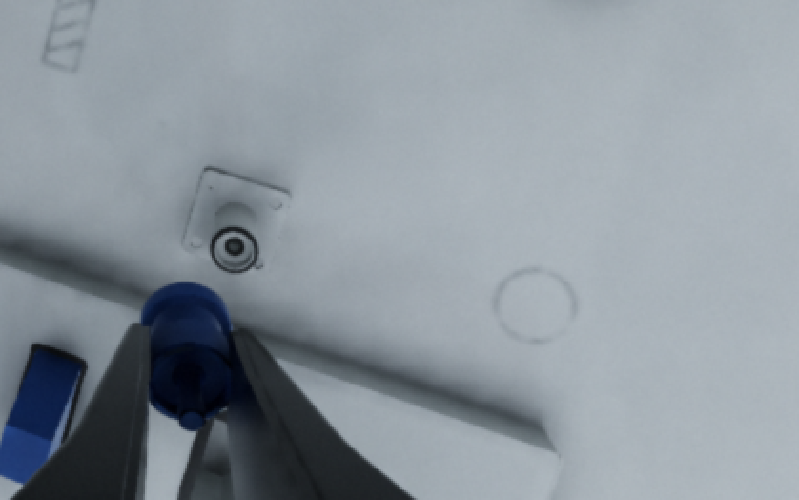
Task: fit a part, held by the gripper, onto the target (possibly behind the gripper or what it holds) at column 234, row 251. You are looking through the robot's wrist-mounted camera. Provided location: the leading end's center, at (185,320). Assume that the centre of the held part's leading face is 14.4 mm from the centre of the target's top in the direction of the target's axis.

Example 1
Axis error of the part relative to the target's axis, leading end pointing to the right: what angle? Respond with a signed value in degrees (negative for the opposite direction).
-8.0
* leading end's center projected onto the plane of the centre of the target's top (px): (191,284)
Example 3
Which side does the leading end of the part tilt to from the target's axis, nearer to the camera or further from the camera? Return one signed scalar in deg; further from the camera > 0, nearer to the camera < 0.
-9.2
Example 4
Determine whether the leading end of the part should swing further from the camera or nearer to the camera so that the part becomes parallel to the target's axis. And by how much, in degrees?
9.2° further
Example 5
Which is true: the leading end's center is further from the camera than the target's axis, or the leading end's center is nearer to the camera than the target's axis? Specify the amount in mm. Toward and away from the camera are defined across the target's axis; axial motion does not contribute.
7.2 mm further
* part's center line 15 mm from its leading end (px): (189,385)
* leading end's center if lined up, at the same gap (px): (232,283)
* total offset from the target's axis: 9.8 mm
